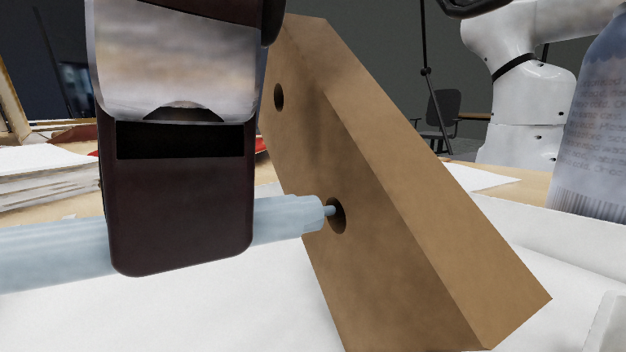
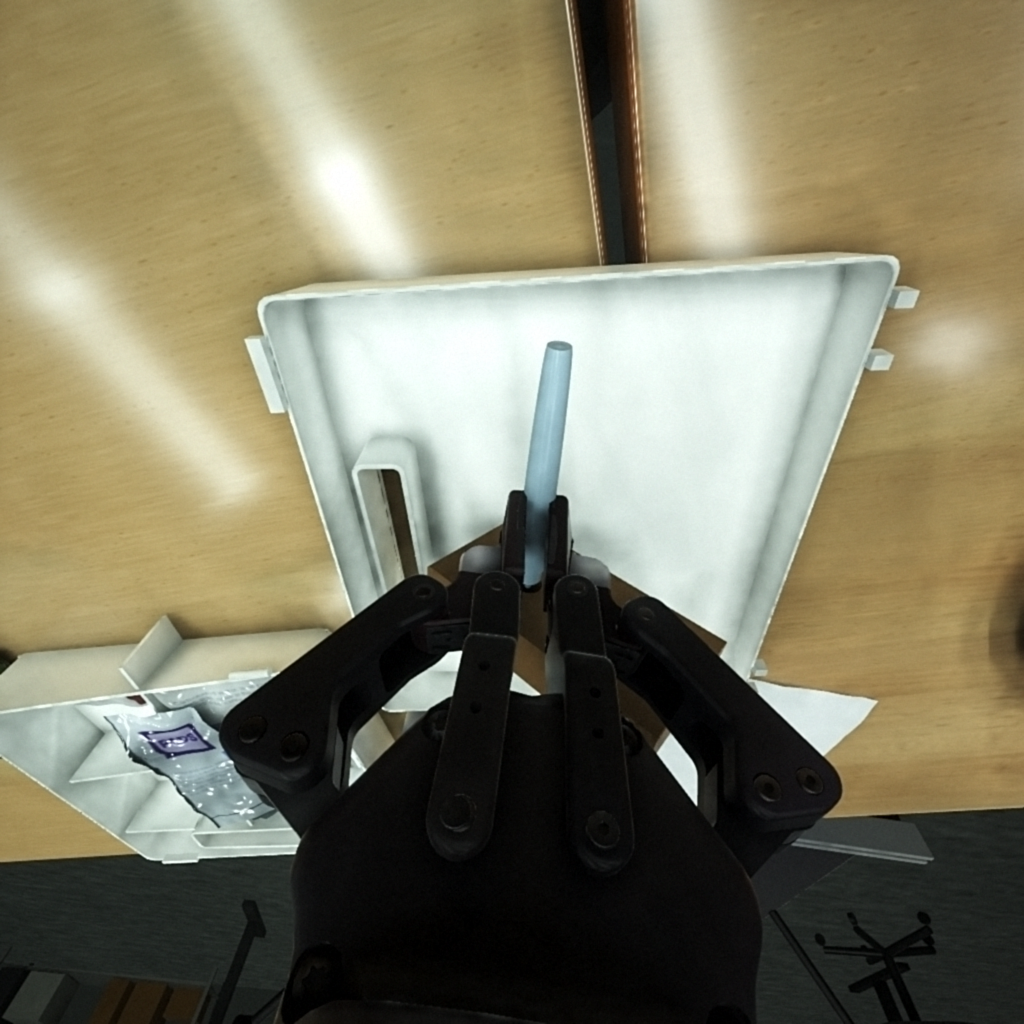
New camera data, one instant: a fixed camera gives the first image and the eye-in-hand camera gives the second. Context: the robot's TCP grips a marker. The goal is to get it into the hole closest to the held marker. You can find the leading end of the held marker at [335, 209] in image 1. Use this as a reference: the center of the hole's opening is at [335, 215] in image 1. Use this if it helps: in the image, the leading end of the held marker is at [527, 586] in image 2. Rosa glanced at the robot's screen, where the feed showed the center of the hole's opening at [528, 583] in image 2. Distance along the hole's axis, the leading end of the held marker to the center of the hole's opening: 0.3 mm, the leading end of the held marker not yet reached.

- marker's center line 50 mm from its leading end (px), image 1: [112, 243]
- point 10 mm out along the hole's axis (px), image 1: [304, 223]
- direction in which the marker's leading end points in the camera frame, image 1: [0.87, -0.06, 0.48]
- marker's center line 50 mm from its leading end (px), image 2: [541, 488]
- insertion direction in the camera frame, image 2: [-0.09, 0.82, 0.57]
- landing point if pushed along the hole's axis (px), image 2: [527, 587]
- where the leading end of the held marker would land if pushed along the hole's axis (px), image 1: [336, 209]
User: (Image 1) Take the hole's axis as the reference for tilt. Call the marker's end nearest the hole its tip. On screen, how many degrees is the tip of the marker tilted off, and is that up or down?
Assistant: 5°, down
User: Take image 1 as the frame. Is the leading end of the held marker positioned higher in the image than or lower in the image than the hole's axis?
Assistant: higher
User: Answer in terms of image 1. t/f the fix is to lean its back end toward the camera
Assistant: false
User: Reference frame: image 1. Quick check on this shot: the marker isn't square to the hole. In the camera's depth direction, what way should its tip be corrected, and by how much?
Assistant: Toward the camera, 4°
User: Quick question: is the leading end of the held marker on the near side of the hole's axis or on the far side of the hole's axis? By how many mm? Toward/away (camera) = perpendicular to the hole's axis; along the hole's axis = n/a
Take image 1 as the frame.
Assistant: near side, 1.4 mm
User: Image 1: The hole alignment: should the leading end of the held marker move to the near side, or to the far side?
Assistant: far side
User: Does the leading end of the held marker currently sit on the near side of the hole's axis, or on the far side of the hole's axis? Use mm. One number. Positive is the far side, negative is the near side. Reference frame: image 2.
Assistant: -2.1
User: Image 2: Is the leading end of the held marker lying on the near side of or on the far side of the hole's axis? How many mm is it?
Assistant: near side, 2.1 mm
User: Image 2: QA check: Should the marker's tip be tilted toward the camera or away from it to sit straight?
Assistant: The tip should be tilted 6° toward the camera.
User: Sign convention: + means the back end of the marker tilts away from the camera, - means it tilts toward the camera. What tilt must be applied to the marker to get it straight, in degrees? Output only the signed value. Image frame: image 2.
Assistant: +6
